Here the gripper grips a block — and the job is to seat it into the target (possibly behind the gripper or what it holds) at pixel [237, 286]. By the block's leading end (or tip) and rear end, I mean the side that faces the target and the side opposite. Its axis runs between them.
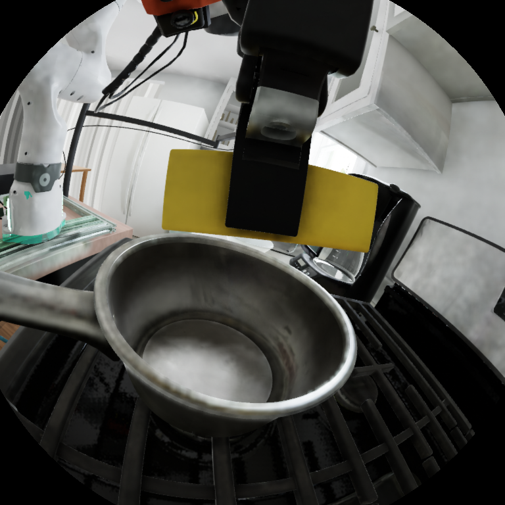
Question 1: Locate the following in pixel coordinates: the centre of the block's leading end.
(269, 236)
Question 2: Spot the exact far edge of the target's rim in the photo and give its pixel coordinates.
(252, 251)
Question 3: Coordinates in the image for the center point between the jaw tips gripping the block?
(253, 222)
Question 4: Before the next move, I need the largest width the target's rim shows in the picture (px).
252 px
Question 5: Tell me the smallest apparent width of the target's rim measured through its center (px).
148 px
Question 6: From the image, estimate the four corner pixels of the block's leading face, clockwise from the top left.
(160, 230), (182, 223), (338, 241), (369, 253)
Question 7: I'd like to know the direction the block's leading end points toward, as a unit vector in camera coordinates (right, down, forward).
[-0.12, 0.97, 0.21]
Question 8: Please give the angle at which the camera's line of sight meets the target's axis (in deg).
61.3°
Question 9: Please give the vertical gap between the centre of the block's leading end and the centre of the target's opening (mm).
39.5 mm
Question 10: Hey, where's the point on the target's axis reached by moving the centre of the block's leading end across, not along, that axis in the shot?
(261, 222)
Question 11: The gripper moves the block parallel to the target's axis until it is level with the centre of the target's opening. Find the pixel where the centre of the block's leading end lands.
(237, 313)
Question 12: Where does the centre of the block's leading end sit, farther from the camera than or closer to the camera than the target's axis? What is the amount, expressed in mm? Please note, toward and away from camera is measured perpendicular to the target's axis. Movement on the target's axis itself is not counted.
closer, 25.1 mm
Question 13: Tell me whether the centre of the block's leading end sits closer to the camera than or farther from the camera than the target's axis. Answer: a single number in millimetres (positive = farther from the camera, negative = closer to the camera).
-25.1
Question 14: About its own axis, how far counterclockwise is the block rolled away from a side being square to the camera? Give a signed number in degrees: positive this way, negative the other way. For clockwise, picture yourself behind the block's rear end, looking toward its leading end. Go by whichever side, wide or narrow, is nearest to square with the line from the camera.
10.0
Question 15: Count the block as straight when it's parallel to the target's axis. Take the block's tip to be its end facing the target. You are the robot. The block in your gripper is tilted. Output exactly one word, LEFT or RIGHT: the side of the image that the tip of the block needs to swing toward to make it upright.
LEFT
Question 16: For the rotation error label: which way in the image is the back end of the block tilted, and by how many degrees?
Left, 14.1°
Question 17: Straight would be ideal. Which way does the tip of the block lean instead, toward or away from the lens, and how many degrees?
Toward the lens, 5.0°
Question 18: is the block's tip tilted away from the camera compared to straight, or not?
no
